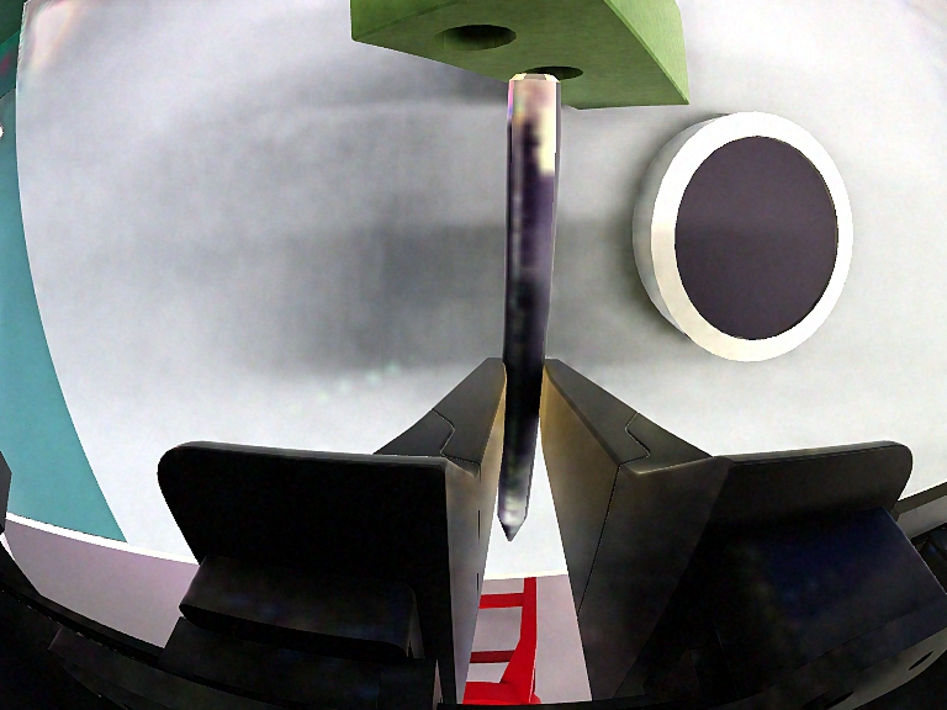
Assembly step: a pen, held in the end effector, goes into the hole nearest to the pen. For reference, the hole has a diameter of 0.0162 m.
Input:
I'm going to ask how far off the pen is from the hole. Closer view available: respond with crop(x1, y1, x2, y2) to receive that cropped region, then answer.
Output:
crop(340, 0, 670, 330)
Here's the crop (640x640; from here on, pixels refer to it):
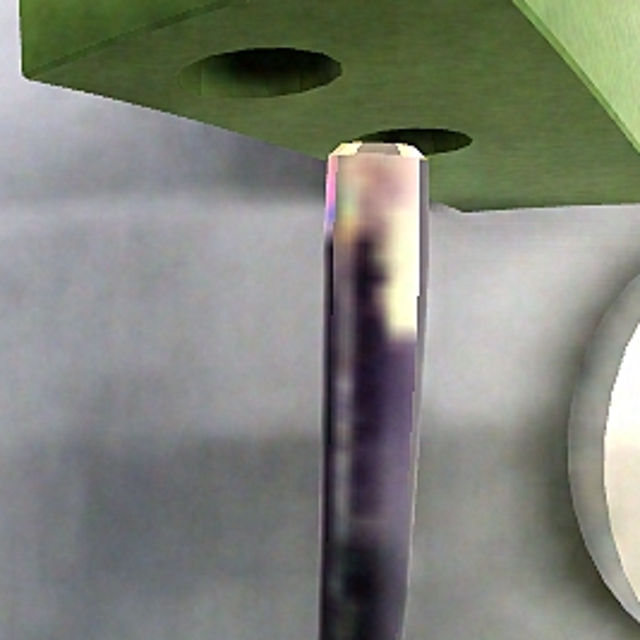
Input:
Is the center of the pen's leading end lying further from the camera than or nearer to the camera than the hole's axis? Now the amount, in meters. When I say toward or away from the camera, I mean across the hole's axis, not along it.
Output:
0.000 m
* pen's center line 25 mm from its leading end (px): (371, 394)
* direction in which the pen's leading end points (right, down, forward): [0.00, -0.88, -0.47]
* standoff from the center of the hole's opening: 0.008 m
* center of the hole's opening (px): (258, 75)
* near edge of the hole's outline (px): (250, 48)
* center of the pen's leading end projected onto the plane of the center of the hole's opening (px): (371, 67)
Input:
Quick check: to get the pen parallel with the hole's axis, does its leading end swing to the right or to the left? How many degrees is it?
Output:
left, 5 degrees
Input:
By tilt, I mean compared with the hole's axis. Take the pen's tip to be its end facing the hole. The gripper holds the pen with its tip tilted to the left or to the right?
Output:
The tip is tilted to the right.
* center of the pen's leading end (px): (378, 146)
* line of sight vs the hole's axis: 71 degrees
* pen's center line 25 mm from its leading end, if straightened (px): (394, 397)
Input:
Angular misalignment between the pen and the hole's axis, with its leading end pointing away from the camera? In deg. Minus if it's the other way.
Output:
-8
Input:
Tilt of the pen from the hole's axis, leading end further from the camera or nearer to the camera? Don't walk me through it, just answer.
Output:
nearer
